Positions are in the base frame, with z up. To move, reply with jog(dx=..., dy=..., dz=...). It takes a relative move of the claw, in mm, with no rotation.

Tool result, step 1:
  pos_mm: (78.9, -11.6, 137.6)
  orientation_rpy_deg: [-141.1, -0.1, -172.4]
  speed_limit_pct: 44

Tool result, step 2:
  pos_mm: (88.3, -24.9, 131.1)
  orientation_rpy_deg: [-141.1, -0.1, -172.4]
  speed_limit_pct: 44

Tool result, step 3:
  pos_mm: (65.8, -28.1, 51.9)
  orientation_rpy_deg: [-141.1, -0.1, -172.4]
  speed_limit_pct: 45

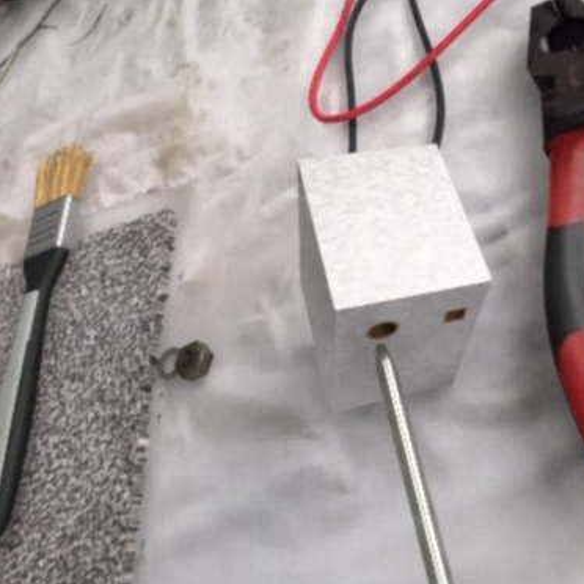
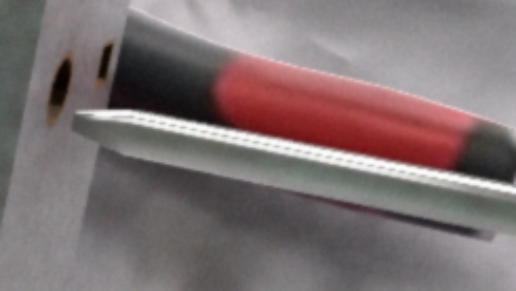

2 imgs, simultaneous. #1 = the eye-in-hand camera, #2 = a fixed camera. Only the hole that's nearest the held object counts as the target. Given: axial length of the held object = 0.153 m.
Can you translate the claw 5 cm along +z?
jog(dx=0.0, dy=0.0, dz=50.0)
